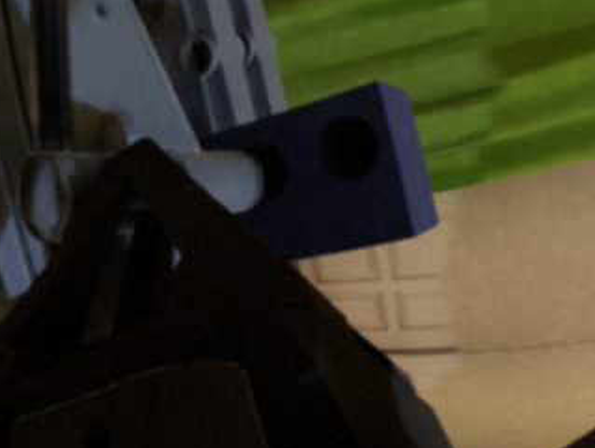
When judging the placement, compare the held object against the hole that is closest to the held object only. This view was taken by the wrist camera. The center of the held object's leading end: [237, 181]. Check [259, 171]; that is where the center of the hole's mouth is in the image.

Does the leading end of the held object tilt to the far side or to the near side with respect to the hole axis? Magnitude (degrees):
far side, 1°
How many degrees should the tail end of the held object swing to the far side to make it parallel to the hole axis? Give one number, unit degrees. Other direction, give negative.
1
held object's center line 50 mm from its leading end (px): [146, 190]
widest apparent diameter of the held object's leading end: 61 px
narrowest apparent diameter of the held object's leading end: 52 px
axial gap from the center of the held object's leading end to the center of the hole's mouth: 16 mm
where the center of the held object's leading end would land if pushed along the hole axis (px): [259, 180]
